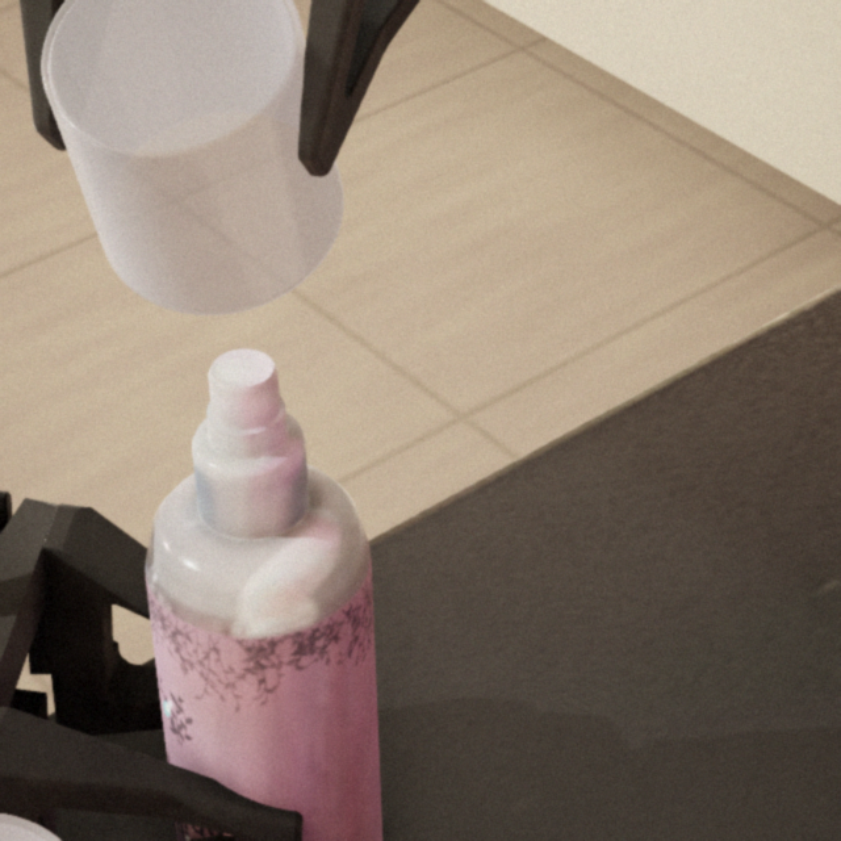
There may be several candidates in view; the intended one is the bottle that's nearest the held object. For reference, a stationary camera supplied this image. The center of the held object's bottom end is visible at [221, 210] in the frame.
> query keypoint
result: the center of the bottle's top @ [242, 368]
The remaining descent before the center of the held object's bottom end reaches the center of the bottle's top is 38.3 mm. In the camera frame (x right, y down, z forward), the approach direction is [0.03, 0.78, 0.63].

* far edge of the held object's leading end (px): [206, 112]
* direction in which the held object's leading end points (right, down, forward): [0.10, 0.48, 0.87]
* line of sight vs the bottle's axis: 53°
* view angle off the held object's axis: 35°
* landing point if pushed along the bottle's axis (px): [236, 358]
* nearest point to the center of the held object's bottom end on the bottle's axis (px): [228, 219]

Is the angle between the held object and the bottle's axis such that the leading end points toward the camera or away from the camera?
away

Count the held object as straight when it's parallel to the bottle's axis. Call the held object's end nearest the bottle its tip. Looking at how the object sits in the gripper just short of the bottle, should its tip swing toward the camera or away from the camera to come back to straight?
Its tip should swing 22° toward the camera.

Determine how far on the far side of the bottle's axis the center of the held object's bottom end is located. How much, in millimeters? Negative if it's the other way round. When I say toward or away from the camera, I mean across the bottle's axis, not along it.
3.4
